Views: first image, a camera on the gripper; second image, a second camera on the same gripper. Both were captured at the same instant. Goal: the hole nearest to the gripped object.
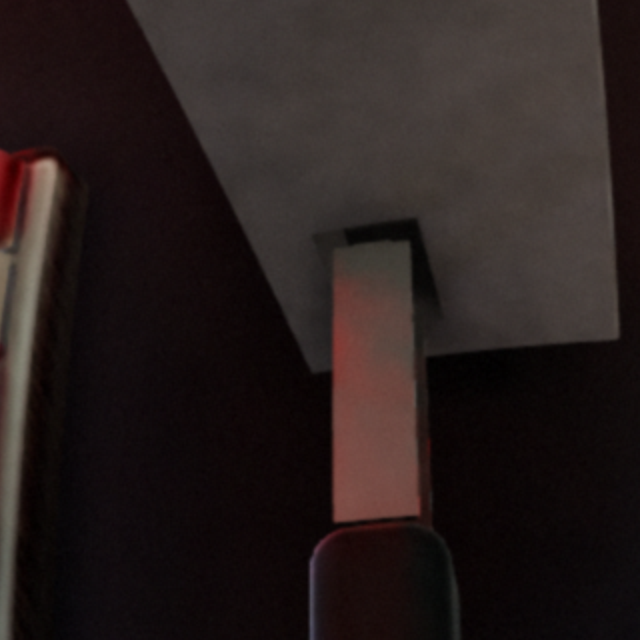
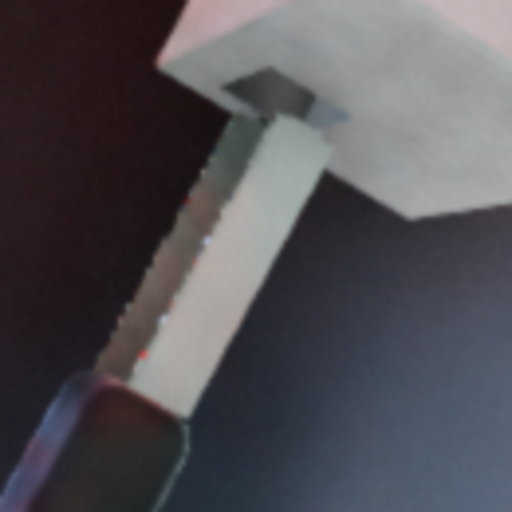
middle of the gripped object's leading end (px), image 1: (380, 278)
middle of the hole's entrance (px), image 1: (381, 277)
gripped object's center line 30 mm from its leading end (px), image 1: (388, 590)
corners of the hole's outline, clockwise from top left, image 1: (310, 234), (416, 217), (444, 319), (349, 332)
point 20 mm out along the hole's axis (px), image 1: (380, 451)
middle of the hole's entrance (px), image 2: (284, 102)
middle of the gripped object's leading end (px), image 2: (286, 124)
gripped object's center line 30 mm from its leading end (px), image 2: (119, 429)
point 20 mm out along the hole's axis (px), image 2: (184, 300)
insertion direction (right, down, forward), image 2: [0.45, -0.85, 0.29]
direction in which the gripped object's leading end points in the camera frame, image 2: [0.48, -0.86, 0.18]
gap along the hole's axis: 2.3 mm
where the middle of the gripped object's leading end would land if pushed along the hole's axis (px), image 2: (297, 101)
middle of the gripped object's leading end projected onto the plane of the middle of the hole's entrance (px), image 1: (381, 260)
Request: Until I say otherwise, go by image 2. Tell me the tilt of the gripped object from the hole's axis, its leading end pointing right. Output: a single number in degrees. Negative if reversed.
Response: 2
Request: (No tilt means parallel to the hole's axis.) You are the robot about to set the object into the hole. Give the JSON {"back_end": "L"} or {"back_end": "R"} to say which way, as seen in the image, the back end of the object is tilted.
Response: {"back_end": "L"}
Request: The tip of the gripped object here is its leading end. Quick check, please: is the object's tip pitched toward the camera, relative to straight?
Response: Yes
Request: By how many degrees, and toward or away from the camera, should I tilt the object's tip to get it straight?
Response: 6 degrees, away from the camera.
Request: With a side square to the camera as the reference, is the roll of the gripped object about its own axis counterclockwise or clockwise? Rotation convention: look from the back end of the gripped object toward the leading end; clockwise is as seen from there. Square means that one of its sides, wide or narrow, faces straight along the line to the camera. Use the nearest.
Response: clockwise
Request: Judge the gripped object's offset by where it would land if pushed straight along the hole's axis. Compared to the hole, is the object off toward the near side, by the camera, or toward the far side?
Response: Toward the near side, 1.9 mm.
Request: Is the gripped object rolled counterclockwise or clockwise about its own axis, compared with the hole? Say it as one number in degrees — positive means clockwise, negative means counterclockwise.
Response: 4
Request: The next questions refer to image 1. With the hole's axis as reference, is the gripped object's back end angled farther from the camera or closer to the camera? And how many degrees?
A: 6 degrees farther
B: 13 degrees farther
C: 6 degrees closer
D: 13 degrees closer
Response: A
